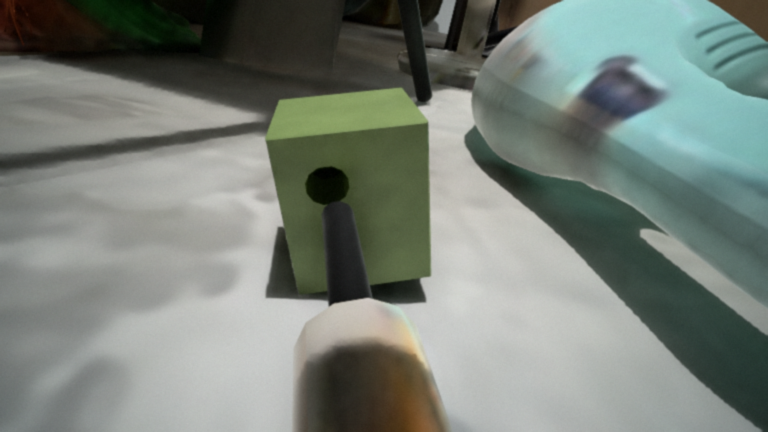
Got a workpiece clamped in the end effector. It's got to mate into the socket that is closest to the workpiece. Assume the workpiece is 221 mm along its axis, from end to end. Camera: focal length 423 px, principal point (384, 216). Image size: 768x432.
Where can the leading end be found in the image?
(337, 213)
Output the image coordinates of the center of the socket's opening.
(327, 186)
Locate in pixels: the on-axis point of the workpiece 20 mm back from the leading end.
(340, 266)
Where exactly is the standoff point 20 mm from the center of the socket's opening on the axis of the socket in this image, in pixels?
(328, 230)
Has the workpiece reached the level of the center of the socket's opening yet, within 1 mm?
no
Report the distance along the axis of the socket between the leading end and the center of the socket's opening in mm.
6.3 mm
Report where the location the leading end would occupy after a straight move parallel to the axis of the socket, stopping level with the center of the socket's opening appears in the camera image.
(336, 200)
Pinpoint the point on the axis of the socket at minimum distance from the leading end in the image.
(327, 198)
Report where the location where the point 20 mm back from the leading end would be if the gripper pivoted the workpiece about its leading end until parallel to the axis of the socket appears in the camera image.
(341, 266)
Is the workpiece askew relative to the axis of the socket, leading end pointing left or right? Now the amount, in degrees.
0.5° right
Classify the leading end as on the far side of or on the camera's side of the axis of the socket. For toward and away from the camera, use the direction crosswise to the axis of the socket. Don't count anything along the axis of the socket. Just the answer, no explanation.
far side
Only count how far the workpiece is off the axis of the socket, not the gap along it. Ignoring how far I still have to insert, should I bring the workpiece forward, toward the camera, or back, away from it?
I should bring it forward.
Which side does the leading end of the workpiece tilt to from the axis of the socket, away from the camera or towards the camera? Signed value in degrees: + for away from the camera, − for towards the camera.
0.0
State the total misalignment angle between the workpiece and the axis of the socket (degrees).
0.5
